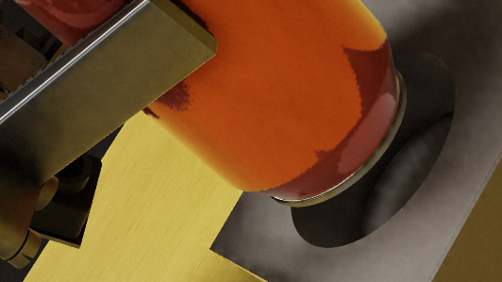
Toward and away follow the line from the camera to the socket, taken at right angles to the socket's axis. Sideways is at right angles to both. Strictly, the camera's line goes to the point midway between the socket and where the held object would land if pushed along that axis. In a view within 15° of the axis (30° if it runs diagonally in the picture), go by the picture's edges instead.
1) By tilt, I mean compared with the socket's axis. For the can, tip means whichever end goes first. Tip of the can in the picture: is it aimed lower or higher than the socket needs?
lower

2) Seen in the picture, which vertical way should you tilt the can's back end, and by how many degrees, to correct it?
Down, 7°

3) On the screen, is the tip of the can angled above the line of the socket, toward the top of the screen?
No

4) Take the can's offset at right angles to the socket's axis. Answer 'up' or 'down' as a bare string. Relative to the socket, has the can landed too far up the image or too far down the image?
down

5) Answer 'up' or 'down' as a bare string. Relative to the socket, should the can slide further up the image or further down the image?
up

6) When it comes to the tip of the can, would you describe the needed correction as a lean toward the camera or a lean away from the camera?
Toward

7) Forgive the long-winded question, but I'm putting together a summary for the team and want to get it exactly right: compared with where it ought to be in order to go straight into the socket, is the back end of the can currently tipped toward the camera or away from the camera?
Toward

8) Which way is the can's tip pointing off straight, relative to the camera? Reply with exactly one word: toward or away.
away

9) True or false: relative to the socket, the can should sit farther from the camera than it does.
False
